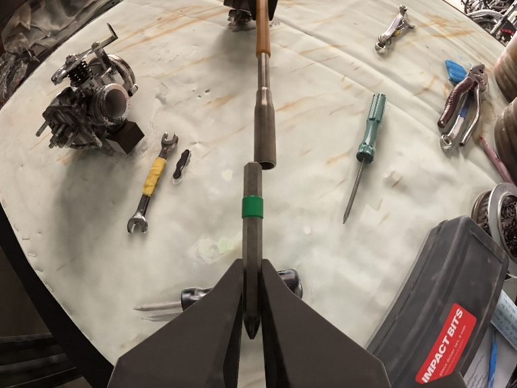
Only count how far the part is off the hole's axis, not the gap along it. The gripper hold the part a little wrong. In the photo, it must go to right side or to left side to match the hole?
Right side
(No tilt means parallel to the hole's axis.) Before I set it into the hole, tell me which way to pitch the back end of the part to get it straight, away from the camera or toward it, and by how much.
Away from the camera by 2.2°
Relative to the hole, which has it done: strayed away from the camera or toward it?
toward
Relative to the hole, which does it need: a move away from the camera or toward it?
away
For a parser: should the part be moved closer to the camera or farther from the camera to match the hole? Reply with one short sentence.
It should be moved farther from the camera.
